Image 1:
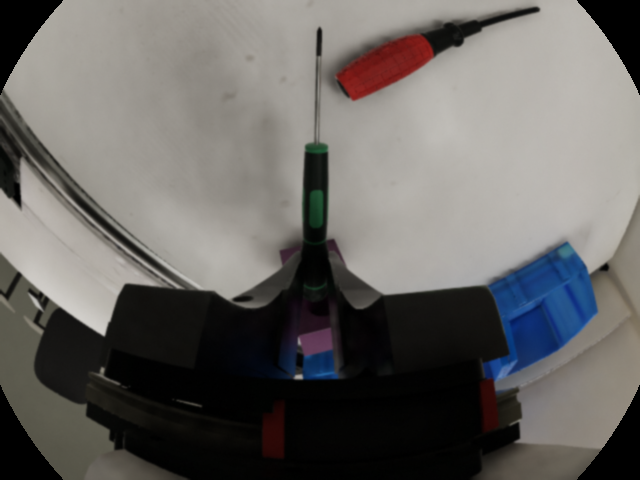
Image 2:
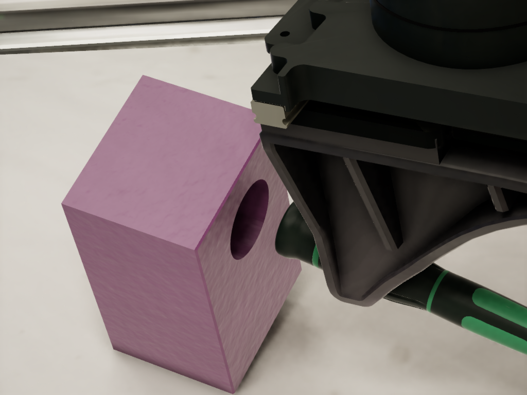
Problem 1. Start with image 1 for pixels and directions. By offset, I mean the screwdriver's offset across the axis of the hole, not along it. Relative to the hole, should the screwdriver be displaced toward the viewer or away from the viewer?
Toward the viewer
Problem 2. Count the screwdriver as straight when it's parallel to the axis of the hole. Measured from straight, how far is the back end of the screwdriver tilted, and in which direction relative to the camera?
4°, away from the camera
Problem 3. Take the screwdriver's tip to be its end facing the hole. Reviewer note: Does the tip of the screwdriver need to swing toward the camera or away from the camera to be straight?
The tip needs to swing 4° away from the camera.
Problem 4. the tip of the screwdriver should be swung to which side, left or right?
right
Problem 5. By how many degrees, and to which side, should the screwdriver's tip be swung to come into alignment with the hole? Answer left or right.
4 degrees, right
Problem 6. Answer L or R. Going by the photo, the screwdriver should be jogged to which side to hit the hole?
R
